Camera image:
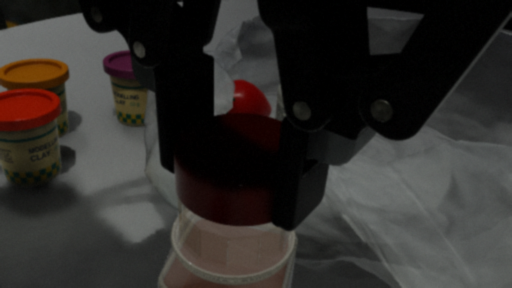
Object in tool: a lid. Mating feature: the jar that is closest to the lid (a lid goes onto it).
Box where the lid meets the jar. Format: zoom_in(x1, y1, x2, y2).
zoom_in(100, 48, 340, 288)
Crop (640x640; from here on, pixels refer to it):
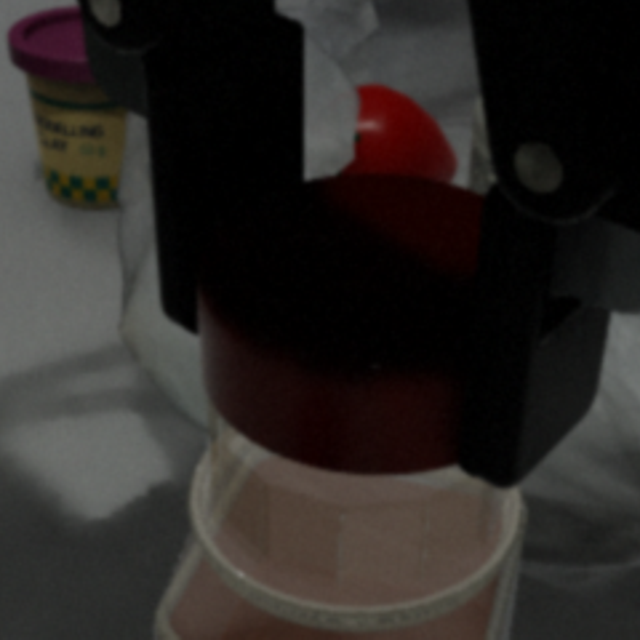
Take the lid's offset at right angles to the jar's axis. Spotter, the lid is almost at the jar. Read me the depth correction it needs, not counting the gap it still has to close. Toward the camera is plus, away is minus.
+7.6 mm
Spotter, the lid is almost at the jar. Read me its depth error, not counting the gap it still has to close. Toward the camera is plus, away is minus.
-7.6 mm
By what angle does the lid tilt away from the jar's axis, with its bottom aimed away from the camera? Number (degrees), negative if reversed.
2.9
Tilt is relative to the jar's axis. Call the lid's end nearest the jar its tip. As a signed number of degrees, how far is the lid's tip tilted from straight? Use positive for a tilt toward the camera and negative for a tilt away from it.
-2.9°
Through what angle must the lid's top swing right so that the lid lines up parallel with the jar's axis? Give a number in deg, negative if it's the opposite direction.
0.9
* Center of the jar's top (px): (361, 408)
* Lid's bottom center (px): (376, 354)
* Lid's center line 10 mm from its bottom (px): (378, 289)
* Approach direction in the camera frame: [-0.06, 0.86, 0.50]
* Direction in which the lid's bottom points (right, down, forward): [-0.05, 0.84, 0.55]
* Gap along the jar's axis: 2.8 mm
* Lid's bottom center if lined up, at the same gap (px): (361, 389)
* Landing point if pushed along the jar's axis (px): (375, 372)
